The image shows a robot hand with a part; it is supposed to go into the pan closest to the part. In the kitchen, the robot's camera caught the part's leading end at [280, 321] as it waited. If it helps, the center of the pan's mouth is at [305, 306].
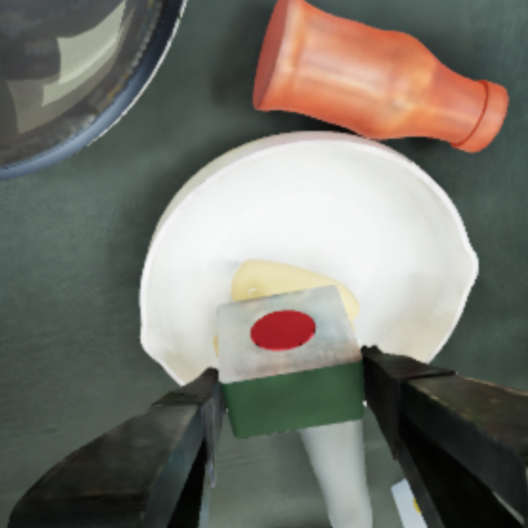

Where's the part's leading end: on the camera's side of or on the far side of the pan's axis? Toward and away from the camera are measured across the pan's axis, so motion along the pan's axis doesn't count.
camera's side
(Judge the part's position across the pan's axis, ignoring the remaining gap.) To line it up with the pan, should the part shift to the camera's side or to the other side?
the other side
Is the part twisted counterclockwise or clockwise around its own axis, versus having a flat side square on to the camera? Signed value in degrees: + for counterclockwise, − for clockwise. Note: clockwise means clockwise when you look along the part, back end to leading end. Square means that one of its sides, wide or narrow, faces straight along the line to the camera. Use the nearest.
-2
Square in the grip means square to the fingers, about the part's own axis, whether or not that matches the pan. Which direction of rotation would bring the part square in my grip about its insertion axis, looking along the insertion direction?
Clockwise
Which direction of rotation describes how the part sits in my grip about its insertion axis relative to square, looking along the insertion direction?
Counterclockwise
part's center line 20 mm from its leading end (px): [287, 361]
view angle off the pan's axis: 35 deg
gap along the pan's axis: 22 mm
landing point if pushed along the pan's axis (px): [272, 284]
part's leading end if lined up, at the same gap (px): [315, 344]
